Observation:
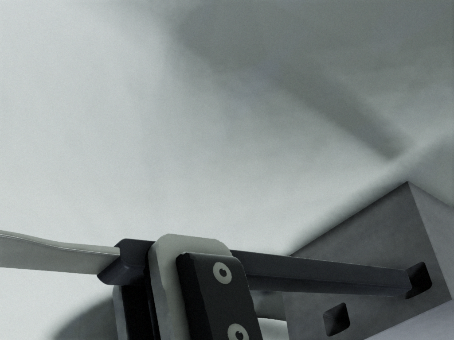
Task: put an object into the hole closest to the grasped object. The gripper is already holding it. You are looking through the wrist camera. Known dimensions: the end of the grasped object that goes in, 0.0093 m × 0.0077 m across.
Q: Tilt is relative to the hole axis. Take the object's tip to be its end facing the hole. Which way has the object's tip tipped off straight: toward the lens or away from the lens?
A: Away from the lens, by 6°.
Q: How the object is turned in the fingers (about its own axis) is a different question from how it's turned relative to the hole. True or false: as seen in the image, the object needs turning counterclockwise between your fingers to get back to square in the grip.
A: True
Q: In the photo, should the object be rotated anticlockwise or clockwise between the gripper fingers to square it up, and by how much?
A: It should be rotated 5° anticlockwise between the fingers.
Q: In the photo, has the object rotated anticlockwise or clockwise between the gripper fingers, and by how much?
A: It has rotated 5° clockwise between the fingers.
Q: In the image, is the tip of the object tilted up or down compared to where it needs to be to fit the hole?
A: up
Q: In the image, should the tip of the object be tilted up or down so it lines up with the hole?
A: down
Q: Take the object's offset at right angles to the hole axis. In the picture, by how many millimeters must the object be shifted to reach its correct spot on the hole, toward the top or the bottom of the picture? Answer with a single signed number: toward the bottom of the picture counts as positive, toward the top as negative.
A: -2.9 mm
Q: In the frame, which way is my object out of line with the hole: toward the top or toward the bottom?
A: bottom
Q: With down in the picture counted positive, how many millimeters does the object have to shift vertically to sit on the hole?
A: -2.9 mm
